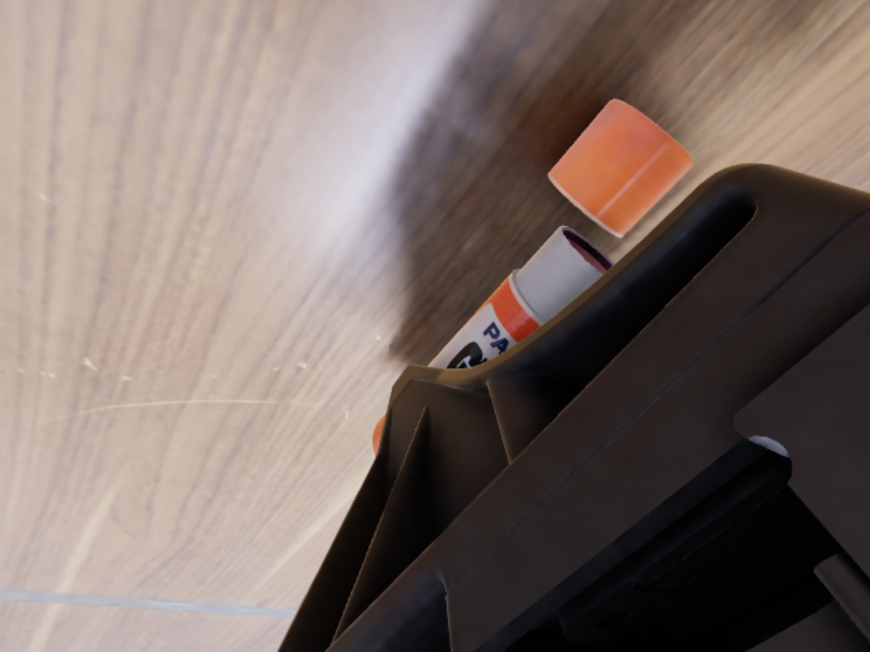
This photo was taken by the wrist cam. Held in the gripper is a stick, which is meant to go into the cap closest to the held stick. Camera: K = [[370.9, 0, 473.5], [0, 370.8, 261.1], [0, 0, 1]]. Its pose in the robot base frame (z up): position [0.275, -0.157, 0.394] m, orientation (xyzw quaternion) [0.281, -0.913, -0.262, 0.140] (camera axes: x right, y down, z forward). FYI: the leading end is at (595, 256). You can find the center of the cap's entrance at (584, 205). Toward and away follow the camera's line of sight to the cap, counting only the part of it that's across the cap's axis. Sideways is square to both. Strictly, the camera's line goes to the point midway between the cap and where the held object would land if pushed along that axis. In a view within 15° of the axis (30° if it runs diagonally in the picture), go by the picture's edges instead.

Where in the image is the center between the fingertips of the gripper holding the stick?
(436, 386)
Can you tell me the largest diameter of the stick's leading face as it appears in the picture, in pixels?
95 px
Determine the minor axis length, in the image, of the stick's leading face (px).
18 px
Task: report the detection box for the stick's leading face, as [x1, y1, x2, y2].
[560, 225, 631, 290]
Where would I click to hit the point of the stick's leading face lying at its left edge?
(560, 225)
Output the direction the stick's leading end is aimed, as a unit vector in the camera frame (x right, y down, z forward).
[0.59, -0.71, -0.40]
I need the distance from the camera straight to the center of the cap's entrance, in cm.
11.1 cm
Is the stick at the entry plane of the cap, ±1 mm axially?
No
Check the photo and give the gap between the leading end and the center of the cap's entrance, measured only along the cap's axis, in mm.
7 mm
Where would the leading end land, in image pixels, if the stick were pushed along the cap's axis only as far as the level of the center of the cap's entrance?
(614, 238)
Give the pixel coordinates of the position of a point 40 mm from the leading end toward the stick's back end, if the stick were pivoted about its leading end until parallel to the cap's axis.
(501, 349)
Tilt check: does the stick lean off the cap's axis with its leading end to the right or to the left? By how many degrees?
0°
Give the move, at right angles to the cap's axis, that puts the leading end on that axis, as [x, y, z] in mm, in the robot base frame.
[3.0, 0.0, -15.7]
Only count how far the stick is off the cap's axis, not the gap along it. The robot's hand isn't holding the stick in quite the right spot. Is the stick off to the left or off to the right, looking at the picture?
It's off to the right.
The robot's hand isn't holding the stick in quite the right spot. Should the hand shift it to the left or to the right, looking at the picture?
It should shift it to the left.
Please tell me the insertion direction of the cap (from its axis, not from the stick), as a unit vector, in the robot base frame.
[0.00, -1.00, 0.00]
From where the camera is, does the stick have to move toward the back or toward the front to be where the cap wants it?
back
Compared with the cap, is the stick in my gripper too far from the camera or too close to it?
It's too close to the camera.
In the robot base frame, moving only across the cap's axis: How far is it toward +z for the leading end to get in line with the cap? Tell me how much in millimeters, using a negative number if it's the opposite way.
-16
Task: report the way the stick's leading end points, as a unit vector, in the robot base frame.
[0.00, -1.00, 0.00]
